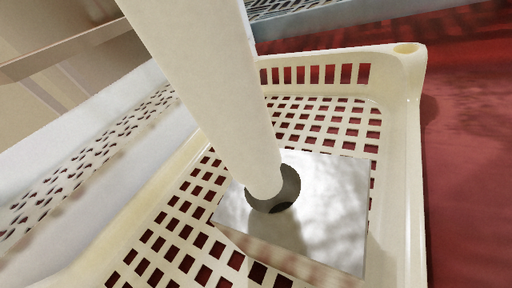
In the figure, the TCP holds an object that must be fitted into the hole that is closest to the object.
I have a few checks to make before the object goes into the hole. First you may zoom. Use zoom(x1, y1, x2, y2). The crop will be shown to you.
zoom(150, 0, 420, 270)
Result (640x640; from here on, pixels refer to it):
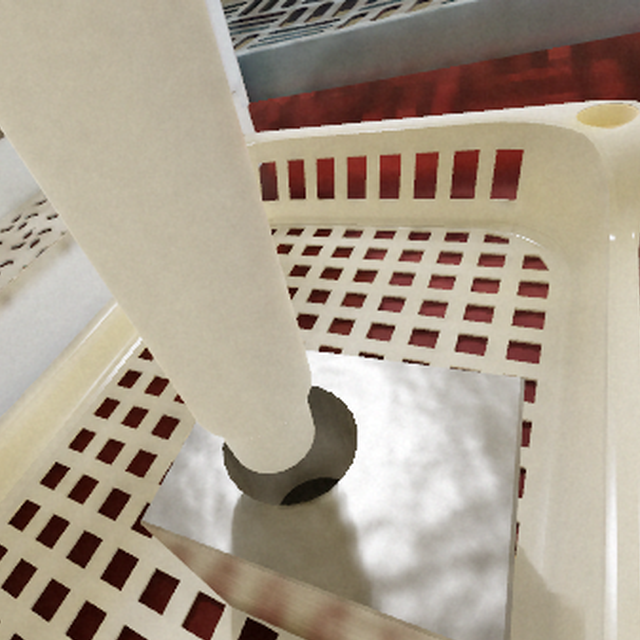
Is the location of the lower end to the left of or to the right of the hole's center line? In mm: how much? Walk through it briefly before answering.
Lower end at (272, 433), hole at (288, 438)
Gap along the axis ≈ 4.5 mm
Pushed straight in, it lands at (278, 447)
Its miss has a component of 12.5 px to the left
Scale that way ≈ 5.51 px/mm
Offset = 12.5 / 5.51 = 2.3 mm
Answer: Left, 2.3 mm
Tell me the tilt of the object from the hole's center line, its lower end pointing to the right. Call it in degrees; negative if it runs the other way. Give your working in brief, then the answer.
Lower end at (272, 433)
50 mm back along its center line: (147, 164)
If it were straight, that would be at (150, 159)
The difference has a component of 4.2 px to the left
At about 10.26 px/mm, that's 4.2 / 10.26 = 0.4 mm
Its top leans asin(0.4 / 50) = 0° that way
Answer: 0
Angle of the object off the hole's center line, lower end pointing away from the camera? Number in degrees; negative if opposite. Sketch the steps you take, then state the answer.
If it were straight, the object would be seen about 35° from end-on
It's seen about 34° from end-on
Its top leans 35 - 34 = 1° nearer to the camera, so its lower end points further from the camera
Answer: 1
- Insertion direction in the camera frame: [0.27, 0.68, 0.68]
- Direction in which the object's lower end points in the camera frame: [0.28, 0.67, 0.69]
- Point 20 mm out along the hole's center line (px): (259, 368)
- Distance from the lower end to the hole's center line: 2.4 mm
